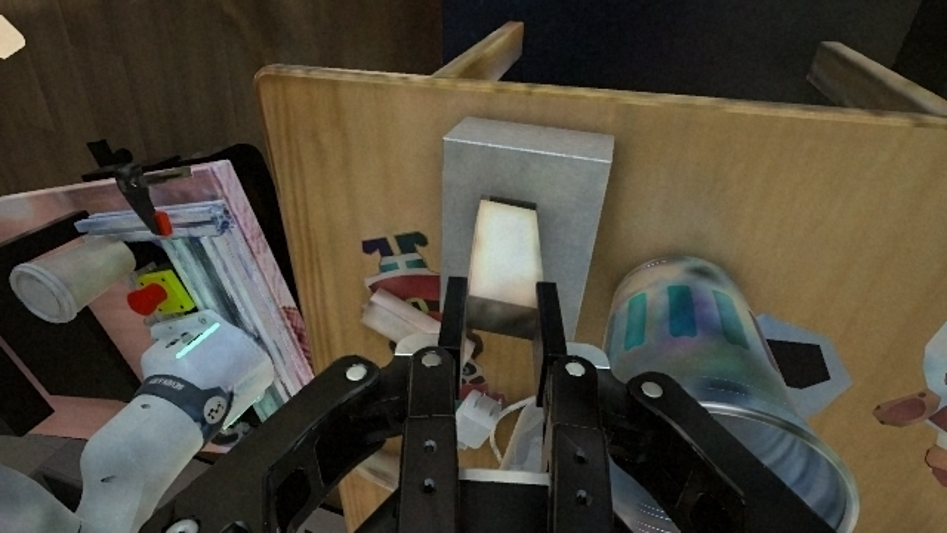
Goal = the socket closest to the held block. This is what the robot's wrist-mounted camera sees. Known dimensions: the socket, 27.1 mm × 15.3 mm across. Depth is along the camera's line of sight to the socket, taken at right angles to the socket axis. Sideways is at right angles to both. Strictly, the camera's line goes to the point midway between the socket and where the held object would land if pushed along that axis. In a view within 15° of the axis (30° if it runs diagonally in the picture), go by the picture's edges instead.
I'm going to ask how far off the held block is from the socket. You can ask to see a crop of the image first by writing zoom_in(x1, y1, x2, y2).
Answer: zoom_in(320, 110, 540, 330)
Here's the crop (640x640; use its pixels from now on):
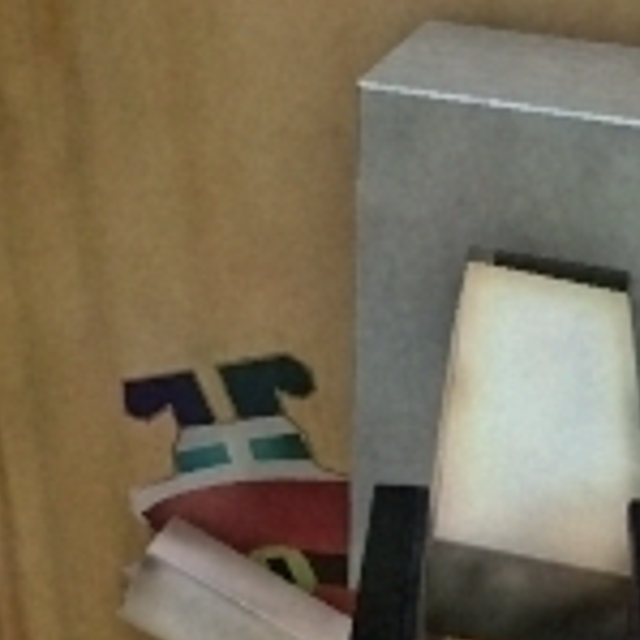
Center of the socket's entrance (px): (543,300)
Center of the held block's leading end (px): (539,315)
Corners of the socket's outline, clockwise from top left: (466,244), (631,271), (619,356), (461,328)
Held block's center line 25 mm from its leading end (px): (537,392)
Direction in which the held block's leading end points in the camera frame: [0.07, -0.53, 0.85]
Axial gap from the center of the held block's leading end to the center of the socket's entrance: 5.5 mm
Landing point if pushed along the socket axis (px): (546,301)
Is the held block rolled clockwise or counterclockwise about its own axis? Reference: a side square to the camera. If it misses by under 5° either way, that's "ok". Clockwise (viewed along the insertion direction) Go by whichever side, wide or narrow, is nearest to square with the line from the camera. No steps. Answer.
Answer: Clockwise
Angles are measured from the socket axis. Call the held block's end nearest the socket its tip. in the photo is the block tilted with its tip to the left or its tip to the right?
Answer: left
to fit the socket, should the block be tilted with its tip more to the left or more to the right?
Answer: right
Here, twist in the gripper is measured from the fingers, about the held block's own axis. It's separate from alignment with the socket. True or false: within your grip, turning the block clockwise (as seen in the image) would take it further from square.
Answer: True
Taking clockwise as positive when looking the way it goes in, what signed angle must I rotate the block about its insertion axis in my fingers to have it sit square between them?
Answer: -9°
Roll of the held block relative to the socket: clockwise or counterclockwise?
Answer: Clockwise
